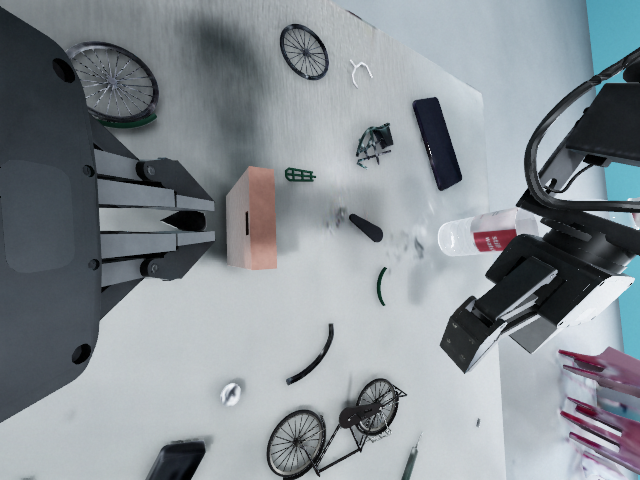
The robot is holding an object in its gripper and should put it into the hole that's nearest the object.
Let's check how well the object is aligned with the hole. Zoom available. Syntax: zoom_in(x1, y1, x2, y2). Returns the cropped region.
zoom_in(140, 160, 270, 290)
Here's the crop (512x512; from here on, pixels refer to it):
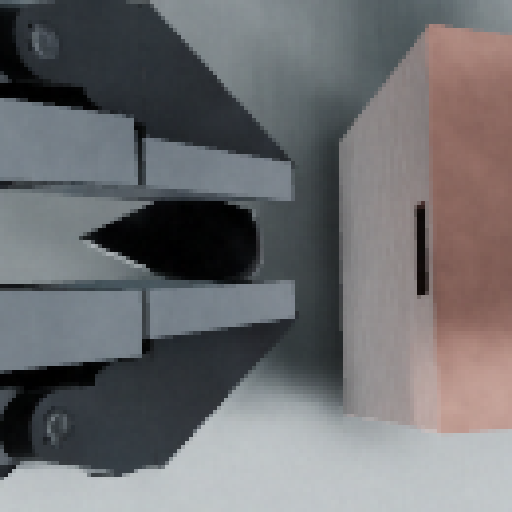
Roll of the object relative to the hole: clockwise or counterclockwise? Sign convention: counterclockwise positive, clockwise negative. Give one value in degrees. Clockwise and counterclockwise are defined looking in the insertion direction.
8
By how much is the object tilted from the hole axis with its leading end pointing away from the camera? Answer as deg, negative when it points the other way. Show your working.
If it were straight, the object would be seen about 85° from end-on
It's seen about 99° from end-on
Its tail end leans 99 - 85 = 14° away from the camera, so its leading end points towards the camera
Answer: -14
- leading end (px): (260, 244)
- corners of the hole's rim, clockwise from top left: (415, 206), (426, 199), (428, 294), (417, 297)
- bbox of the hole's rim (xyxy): [415, 199, 428, 297]
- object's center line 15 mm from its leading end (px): (157, 240)
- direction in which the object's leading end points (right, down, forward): [0.96, 0.01, 0.27]
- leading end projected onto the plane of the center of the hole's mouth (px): (425, 248)
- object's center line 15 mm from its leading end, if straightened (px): (154, 241)
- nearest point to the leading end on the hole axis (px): (259, 245)
